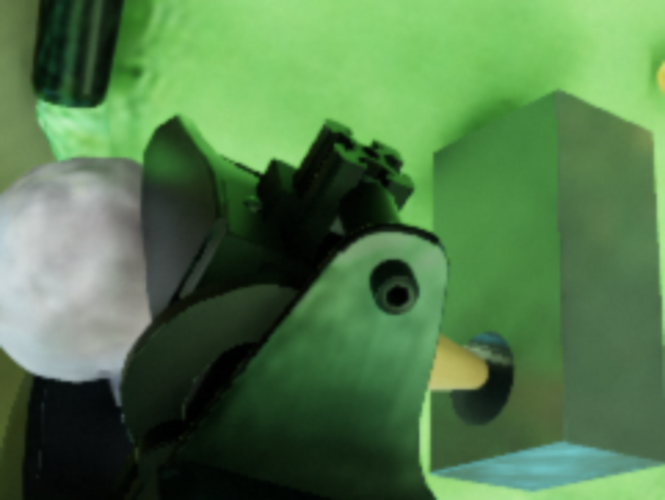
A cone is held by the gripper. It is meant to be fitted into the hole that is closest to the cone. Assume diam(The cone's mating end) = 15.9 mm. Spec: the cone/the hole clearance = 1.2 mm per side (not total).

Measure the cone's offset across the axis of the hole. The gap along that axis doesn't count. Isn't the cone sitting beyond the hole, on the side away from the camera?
No

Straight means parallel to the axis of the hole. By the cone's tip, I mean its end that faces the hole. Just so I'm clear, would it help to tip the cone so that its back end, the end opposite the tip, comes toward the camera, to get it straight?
Yes

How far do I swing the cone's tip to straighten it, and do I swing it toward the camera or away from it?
4°, away from the camera

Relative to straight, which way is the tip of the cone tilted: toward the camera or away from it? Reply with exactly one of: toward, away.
toward
